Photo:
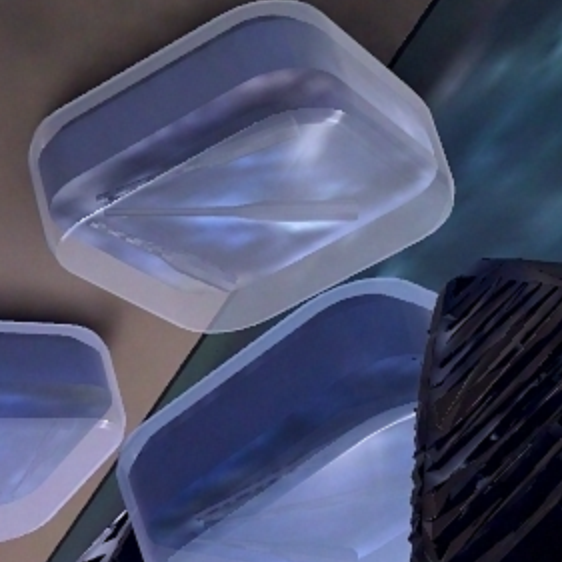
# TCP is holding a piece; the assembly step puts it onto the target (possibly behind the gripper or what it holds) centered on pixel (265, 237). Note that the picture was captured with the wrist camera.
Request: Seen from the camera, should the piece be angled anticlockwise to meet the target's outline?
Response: No
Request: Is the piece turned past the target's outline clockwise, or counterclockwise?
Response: counterclockwise
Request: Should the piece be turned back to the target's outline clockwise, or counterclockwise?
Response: clockwise
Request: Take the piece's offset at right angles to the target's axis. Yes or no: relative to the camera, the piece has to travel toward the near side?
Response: No
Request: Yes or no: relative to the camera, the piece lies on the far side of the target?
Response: No
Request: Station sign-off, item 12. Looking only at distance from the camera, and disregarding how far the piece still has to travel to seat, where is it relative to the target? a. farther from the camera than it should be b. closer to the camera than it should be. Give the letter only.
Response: b
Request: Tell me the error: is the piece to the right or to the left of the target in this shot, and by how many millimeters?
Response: To the right, 1.6 millimeters
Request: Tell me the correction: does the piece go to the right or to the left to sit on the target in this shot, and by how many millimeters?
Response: To the left, 1.6 millimeters
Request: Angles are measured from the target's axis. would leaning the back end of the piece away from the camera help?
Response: yes
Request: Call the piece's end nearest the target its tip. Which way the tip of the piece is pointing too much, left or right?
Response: It points too much to the left.
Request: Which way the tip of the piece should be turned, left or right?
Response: It should be turned to the right.
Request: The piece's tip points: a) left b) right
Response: a
